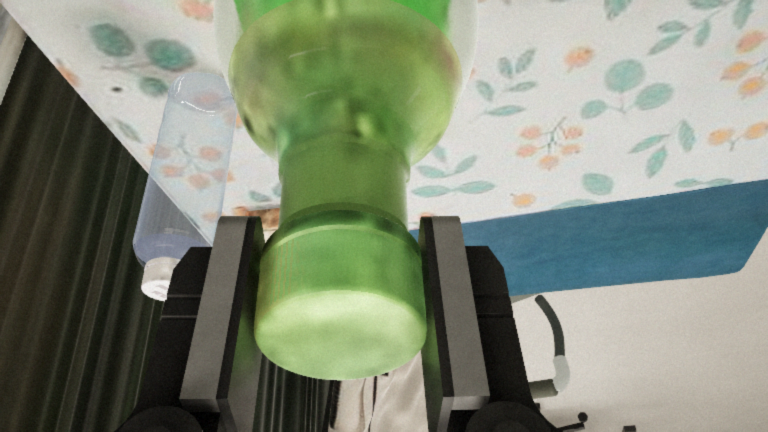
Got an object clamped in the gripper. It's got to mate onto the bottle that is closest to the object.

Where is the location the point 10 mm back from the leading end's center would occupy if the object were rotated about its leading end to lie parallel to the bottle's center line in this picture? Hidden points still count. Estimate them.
(340, 312)
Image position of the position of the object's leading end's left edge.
(260, 262)
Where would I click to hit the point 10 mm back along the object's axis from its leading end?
(341, 307)
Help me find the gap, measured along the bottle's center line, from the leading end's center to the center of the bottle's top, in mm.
5
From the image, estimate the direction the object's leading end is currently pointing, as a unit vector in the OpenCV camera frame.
[-0.03, -0.74, 0.67]
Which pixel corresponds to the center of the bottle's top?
(343, 239)
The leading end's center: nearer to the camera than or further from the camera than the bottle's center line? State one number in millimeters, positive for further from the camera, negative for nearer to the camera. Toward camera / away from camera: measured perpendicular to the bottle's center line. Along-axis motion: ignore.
0
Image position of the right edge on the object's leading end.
(422, 264)
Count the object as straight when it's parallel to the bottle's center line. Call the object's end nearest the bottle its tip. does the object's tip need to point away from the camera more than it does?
no
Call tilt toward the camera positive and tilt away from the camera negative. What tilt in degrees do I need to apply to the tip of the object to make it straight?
+9°
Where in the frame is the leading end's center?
(342, 263)
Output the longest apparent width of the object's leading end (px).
162
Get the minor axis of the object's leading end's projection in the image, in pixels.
99
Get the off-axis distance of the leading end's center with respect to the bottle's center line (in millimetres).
0
